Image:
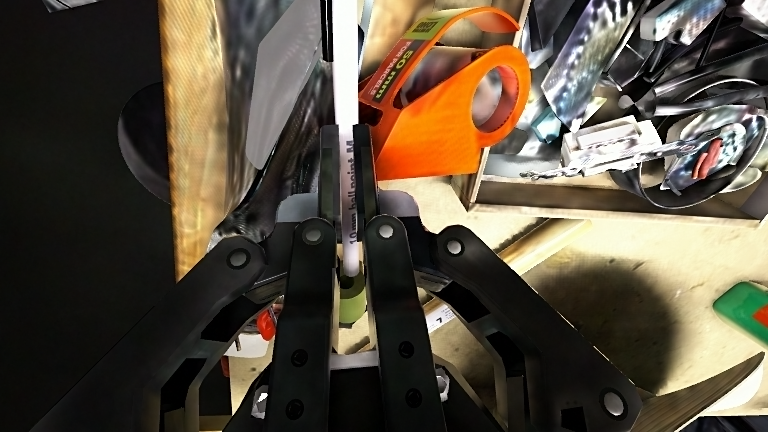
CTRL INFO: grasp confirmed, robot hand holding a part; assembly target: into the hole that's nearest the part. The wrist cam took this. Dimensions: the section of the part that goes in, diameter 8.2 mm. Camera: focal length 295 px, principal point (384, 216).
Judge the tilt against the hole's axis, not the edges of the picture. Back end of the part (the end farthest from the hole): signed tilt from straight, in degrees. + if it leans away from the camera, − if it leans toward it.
4°
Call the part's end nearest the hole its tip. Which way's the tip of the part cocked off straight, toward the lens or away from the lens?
Toward
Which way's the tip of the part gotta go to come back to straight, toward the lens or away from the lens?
Away
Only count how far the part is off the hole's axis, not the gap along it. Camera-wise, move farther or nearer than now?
Farther
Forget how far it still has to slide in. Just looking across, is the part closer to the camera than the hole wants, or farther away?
closer
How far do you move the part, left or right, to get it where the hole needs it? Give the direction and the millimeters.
3.4 mm left
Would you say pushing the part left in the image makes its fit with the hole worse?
No
